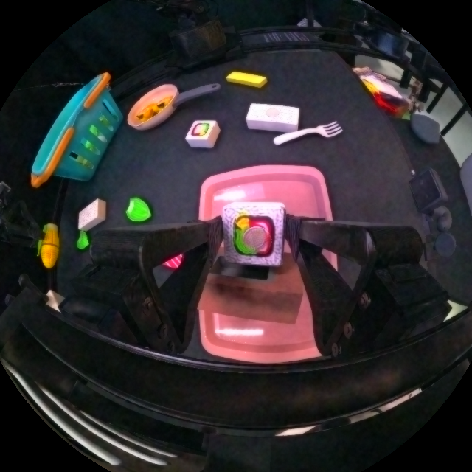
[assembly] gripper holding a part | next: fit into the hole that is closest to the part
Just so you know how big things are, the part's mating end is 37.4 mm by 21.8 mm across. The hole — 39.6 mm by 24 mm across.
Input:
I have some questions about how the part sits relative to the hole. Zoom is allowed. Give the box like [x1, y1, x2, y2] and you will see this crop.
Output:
[180, 170, 320, 310]
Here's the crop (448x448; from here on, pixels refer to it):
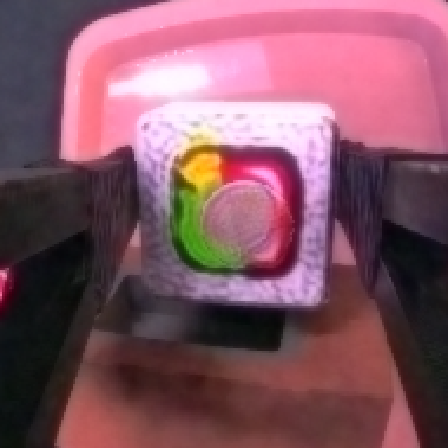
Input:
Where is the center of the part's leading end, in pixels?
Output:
[239, 287]
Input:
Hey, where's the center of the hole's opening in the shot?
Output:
[194, 310]
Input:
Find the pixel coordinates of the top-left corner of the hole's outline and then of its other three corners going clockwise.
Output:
[126, 273], [289, 290], [279, 353], [90, 329]
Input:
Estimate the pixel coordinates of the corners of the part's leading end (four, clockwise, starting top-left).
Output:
[168, 264], [323, 274], [324, 314], [143, 300]
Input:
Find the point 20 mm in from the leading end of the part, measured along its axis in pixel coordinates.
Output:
[241, 195]
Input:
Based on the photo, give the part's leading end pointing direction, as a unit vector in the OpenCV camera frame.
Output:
[0.01, 0.96, 0.27]
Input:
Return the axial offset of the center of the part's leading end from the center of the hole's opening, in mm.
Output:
6.0
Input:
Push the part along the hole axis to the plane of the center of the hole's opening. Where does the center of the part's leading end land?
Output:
[238, 311]
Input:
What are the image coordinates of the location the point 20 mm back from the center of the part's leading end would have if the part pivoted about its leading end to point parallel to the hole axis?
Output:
[241, 200]
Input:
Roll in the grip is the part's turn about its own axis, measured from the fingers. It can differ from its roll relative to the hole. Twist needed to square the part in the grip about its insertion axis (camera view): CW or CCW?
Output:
CCW
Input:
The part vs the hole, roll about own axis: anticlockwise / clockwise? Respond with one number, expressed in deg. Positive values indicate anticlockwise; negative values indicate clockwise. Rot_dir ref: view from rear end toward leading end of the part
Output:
+2
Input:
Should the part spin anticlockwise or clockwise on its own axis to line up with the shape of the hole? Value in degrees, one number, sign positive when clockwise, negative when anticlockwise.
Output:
+2
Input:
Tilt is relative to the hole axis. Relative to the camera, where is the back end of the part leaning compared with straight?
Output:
Away from the camera
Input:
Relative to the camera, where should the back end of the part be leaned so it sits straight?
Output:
Toward the camera
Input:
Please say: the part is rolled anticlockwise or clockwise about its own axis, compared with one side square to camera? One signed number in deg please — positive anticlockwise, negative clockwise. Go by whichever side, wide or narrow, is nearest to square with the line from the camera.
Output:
-6
